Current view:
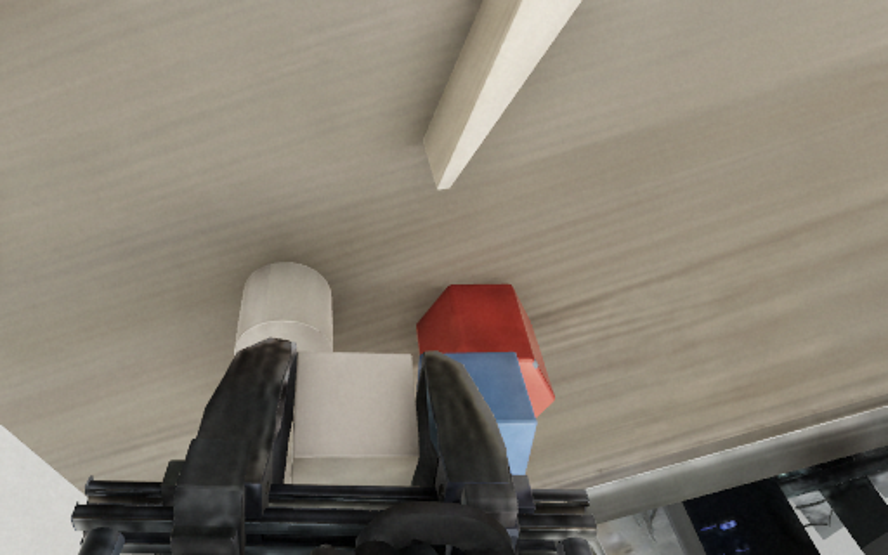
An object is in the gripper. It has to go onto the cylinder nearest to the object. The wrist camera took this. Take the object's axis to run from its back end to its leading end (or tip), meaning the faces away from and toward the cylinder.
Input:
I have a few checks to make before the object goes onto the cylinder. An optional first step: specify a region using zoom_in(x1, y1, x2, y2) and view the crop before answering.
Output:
zoom_in(150, 205, 500, 555)
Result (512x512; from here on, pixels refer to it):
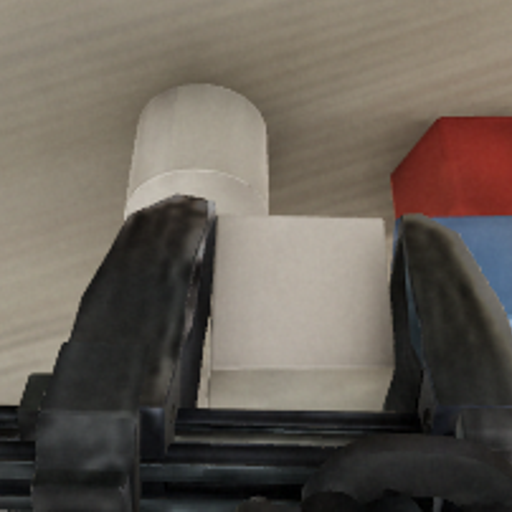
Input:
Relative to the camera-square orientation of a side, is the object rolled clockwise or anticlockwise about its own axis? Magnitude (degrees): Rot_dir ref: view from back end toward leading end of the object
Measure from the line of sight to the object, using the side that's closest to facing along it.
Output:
5° clockwise
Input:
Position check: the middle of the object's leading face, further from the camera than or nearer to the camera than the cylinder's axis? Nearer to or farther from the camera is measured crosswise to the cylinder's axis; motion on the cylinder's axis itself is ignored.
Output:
Nearer
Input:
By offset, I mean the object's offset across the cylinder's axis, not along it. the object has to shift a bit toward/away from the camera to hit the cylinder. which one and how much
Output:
away, 3.0 mm
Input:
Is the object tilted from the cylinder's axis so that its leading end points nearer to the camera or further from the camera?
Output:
Nearer
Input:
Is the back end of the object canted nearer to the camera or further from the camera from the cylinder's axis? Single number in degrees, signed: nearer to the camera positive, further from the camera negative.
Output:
-10
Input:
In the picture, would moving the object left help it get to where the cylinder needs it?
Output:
Yes
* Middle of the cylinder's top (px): (197, 220)
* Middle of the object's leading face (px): (287, 311)
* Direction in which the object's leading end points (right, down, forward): [-0.10, -0.74, 0.67]
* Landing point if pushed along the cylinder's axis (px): (284, 210)
